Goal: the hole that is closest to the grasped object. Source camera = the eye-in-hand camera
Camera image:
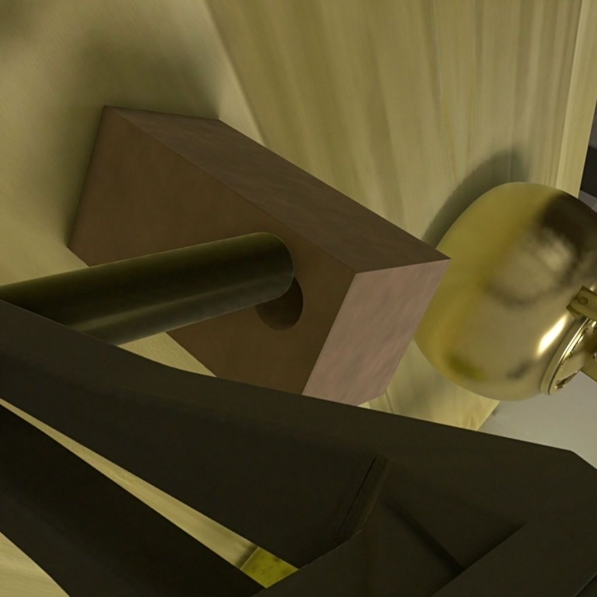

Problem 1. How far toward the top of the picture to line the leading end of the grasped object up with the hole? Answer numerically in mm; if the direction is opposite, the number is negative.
-7

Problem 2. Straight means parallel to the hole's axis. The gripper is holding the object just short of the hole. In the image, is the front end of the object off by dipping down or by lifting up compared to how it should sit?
up

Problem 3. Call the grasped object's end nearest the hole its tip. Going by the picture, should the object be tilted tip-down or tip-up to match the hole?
tip-down

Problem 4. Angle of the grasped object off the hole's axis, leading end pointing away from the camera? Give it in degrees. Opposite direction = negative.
0.6

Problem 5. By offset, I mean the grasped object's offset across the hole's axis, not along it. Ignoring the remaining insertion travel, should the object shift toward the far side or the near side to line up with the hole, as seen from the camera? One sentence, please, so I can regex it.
It should shift toward the far side.
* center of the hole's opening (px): (277, 298)
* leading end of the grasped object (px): (267, 265)
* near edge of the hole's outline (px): (303, 295)
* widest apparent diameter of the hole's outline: 65 px
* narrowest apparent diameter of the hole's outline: 49 px
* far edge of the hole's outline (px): (253, 301)
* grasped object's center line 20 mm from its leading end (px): (198, 284)
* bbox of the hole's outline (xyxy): [253, 266, 303, 330]
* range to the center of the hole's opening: 15.7 cm
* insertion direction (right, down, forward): [0.60, -0.11, 0.79]
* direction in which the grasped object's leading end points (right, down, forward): [0.58, -0.21, 0.79]

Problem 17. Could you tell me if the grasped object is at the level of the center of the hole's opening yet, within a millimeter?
no
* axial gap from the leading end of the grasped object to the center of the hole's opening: 13 mm
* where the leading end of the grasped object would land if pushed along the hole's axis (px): (306, 260)
